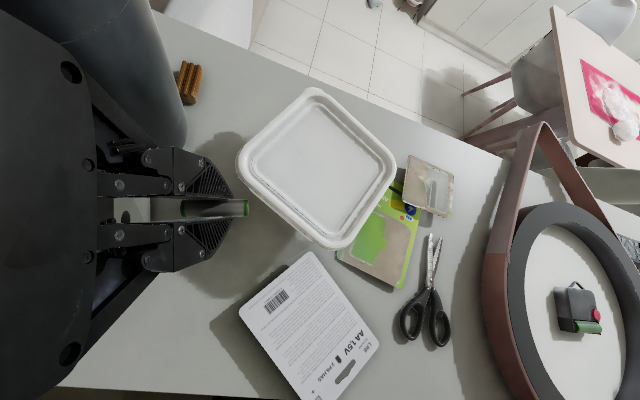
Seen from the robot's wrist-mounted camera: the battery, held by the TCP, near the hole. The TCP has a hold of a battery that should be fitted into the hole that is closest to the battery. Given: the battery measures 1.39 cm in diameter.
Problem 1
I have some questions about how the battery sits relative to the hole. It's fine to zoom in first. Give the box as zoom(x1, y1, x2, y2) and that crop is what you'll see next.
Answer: zoom(70, 110, 270, 310)
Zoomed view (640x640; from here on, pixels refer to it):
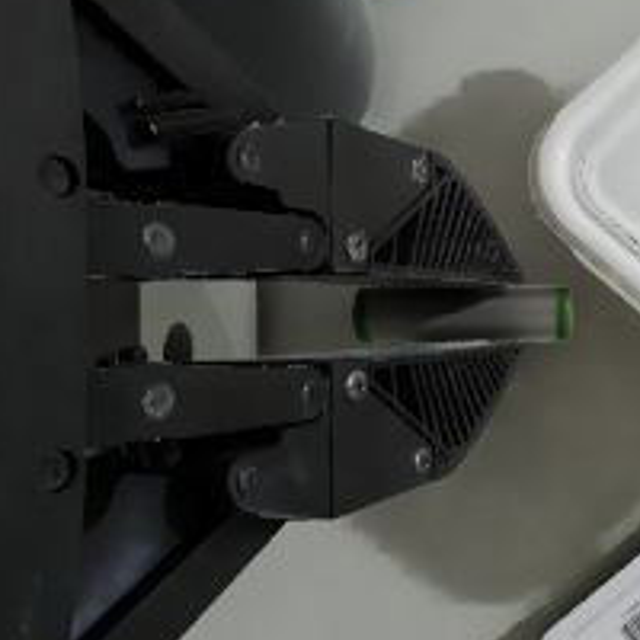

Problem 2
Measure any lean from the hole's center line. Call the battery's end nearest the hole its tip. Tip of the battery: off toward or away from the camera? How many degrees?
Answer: Away, 4°

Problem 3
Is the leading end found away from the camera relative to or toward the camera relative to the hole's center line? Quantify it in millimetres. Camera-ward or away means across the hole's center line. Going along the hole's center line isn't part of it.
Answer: Away, 12.2 mm

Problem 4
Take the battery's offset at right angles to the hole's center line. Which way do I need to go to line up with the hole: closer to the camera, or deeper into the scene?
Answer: Closer to the camera.

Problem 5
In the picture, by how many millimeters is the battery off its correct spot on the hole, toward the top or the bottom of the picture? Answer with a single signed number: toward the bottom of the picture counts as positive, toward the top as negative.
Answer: -8.9 mm

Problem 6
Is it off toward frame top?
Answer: Yes

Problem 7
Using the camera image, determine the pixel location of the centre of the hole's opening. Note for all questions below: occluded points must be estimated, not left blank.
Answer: (178, 356)

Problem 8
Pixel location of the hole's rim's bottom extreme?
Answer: (177, 391)

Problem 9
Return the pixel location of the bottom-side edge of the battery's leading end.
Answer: (354, 342)

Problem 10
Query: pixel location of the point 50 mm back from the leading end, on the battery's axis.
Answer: (570, 313)

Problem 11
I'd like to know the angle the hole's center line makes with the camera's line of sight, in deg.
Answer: 70°

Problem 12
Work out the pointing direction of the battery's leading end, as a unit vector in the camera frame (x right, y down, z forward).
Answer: [-0.97, 0.00, -0.26]

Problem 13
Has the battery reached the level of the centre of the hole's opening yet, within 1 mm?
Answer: No

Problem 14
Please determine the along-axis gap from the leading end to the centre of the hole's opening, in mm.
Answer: 30.6 mm

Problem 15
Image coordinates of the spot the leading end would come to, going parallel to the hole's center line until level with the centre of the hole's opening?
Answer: (203, 315)
